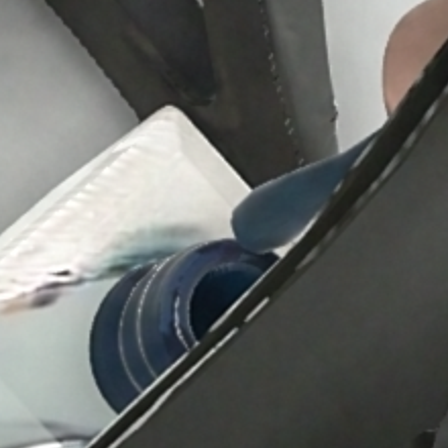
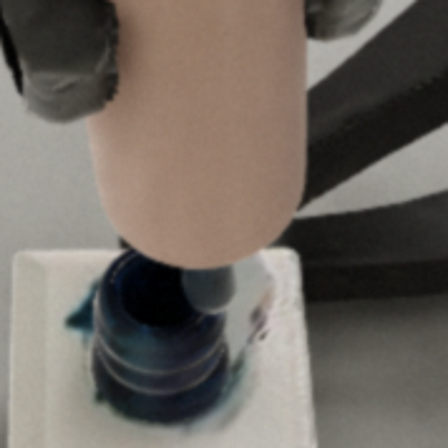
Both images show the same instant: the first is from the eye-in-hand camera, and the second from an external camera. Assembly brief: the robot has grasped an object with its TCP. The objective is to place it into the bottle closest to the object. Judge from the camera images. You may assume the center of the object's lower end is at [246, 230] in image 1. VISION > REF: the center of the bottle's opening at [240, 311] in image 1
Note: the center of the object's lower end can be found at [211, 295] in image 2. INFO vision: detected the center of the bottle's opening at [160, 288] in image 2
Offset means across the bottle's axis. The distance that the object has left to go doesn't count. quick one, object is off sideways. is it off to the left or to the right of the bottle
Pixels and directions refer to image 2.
to the right
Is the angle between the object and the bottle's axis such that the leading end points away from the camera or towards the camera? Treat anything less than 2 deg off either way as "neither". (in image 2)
away
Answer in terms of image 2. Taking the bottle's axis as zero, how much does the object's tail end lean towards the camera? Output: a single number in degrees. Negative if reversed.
+12.6
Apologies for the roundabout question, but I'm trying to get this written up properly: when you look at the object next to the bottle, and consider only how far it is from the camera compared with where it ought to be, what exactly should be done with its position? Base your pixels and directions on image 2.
Move it farther from the camera
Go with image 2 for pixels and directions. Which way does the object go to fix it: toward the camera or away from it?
Away from the camera, 2.7 mm.
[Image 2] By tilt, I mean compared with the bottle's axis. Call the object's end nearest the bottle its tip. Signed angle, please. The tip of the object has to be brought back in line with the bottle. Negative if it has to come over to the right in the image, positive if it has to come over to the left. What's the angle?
3.3°
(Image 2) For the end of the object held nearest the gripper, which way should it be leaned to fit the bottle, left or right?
right
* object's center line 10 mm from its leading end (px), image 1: [331, 183]
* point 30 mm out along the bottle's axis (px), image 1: [439, 207]
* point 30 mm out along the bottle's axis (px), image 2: [164, 67]
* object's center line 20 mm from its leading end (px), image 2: [203, 201]
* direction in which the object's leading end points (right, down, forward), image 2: [-0.14, 0.44, 0.89]
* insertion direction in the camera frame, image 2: [-0.18, 0.63, 0.76]
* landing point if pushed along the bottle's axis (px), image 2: [210, 315]
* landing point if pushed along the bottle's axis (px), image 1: [228, 240]
